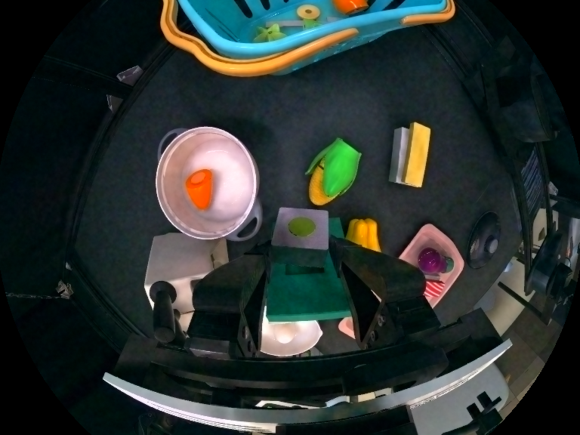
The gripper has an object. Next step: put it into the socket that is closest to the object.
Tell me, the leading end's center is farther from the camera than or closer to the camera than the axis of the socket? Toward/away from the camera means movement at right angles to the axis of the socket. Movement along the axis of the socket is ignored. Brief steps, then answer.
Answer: Leading end at [301, 245], socket at [303, 256]
Gap along the axis ≈ 35.0 mm
Pushed straight in, it lands at [302, 270]
Its miss has a component of 13.3 px closer to the camera
Scale that way ≈ 0.9 px/mm
Offset = 13.3 / 0.9 = 14.8 mm
=> closer

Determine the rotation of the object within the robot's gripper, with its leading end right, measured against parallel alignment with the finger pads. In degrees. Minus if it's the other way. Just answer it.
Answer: 0

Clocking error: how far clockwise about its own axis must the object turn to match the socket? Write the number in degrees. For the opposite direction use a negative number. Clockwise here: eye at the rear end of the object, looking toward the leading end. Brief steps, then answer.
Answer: Across its leading end, its midline runs from [277, 243] to [325, 247]
Matched to the socket, that would run from [276, 246] to [325, 245]
So it's rolled about 8° clockwise
=> -8

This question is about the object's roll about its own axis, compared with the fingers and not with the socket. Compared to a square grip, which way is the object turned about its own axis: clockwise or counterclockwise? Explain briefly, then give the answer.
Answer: Across its leading end, its midline runs from [277, 243] to [325, 247]
Square in the fingers, that would run from [276, 246] to [324, 244]
So it's rolled about 9° clockwise
=> clockwise

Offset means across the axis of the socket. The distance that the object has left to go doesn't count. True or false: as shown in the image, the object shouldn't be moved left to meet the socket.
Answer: True

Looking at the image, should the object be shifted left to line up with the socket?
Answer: No

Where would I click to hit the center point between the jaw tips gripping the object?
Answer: [300, 242]

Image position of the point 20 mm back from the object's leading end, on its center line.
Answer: [301, 227]

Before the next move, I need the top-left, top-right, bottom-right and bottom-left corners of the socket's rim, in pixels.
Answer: [284, 242], [321, 240], [326, 272], [283, 275]

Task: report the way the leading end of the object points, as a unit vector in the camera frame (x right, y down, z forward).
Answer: [0.02, 0.73, 0.69]

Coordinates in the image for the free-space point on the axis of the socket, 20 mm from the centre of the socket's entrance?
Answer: [303, 243]

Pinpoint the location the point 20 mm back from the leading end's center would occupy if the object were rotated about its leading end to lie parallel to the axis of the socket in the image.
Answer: [299, 227]

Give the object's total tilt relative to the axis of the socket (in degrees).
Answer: 4°
